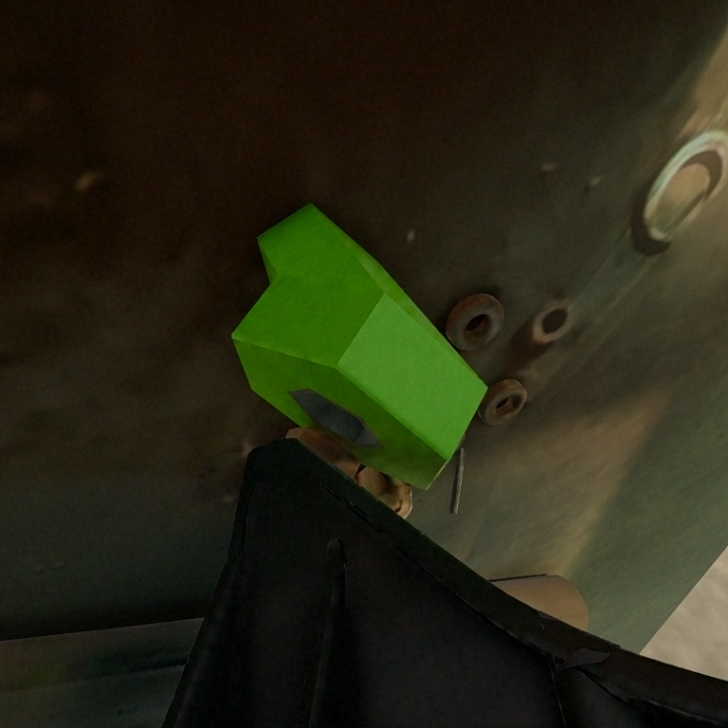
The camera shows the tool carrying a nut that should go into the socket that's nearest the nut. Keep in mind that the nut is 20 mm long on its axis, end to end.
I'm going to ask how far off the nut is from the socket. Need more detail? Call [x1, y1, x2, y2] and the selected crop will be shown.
[280, 360, 440, 520]
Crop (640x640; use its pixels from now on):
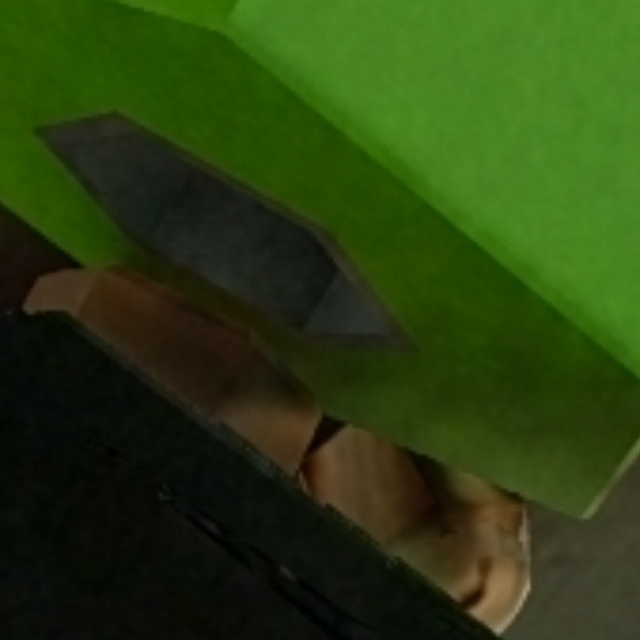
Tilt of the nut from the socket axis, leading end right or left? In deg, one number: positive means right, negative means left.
-4.5
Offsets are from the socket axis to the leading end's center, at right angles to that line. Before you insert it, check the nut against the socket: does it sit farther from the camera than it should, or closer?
Farther
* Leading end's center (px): [187, 330]
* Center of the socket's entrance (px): [222, 238]
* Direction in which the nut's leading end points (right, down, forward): [0.43, -0.82, 0.38]
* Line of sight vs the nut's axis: 76.4°
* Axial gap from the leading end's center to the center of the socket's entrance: 2 mm
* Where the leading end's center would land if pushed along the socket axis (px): [209, 296]
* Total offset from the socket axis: 13 mm
